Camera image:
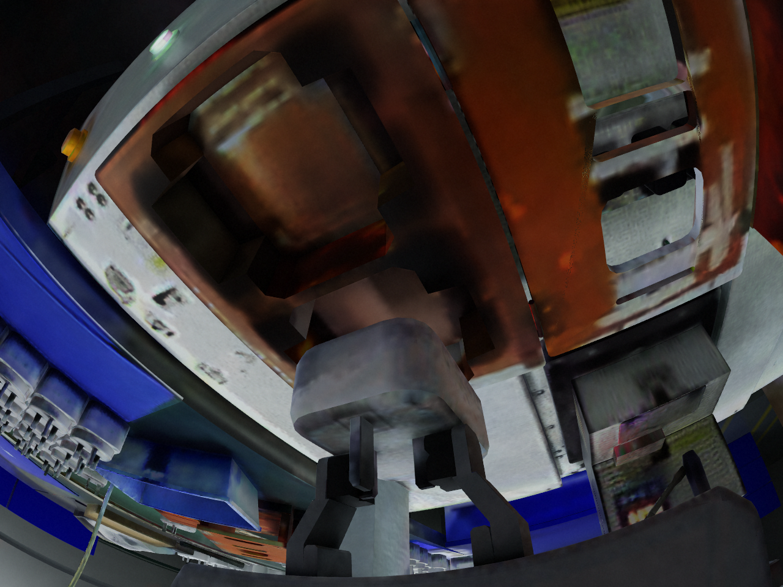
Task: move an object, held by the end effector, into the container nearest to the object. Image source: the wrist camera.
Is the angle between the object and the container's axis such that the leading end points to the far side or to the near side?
near side
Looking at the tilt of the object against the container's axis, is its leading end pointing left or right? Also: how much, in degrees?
3° left
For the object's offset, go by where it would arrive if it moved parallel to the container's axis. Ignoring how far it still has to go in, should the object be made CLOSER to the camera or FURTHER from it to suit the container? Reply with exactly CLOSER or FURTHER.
FURTHER
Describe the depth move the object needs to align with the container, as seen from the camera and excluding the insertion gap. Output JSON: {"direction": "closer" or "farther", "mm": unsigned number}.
{"direction": "farther", "mm": 6}
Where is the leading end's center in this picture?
(397, 382)
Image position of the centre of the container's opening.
(388, 351)
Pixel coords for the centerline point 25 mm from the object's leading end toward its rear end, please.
(400, 437)
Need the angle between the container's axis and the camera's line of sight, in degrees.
49
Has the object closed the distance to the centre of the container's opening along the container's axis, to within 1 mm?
no
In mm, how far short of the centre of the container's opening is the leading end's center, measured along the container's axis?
22 mm
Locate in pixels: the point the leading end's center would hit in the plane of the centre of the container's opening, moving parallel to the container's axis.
(396, 343)
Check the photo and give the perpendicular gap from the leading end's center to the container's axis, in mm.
7
